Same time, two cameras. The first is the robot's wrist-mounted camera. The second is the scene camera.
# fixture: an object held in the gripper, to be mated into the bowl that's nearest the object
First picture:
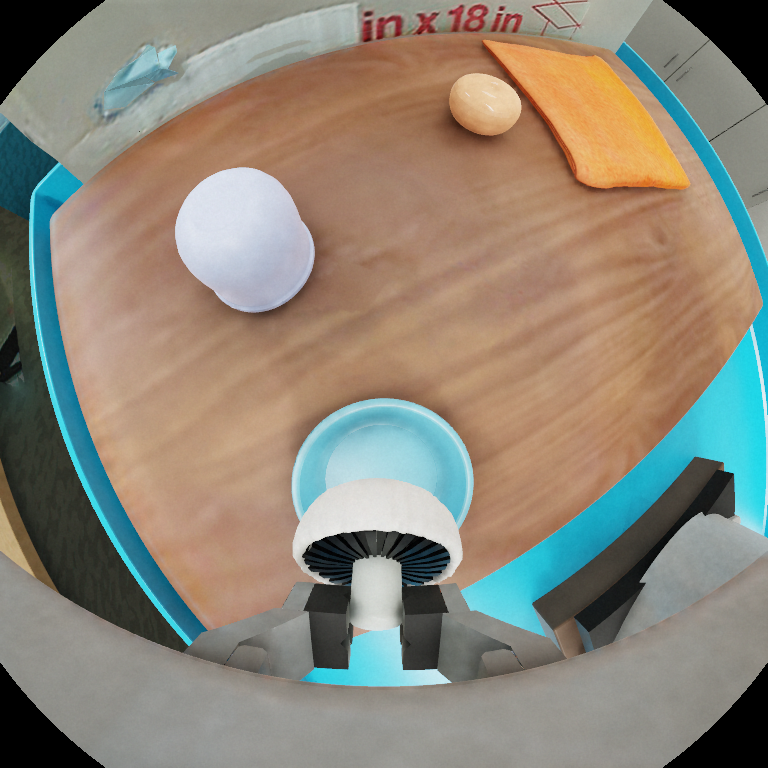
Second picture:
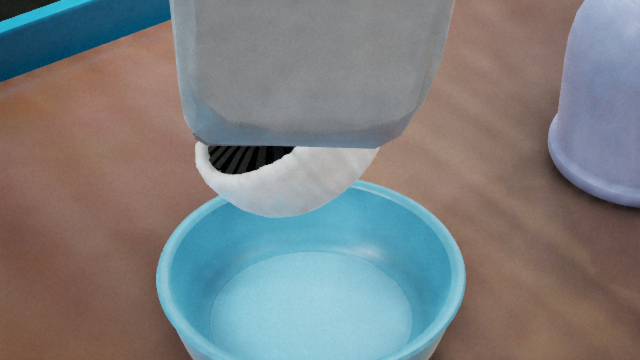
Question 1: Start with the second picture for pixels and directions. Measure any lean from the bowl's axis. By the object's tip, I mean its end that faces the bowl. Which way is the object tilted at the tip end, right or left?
Right

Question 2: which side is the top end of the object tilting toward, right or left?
left

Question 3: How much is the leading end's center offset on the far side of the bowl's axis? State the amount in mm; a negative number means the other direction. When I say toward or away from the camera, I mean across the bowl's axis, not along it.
+4

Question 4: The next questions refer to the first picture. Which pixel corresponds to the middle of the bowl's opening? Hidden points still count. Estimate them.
[384, 492]

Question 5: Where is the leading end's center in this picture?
[378, 511]

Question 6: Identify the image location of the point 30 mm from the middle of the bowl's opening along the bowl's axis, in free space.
[391, 523]

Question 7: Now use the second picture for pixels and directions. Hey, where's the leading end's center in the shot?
[323, 160]

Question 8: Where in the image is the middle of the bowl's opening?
[310, 268]

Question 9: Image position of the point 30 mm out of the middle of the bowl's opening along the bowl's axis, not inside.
[310, 167]

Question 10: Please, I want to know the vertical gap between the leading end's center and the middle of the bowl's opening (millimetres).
29 mm

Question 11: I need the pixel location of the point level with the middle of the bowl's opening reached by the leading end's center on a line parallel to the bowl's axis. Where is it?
[323, 256]

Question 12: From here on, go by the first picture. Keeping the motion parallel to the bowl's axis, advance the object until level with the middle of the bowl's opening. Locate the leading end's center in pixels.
[374, 483]
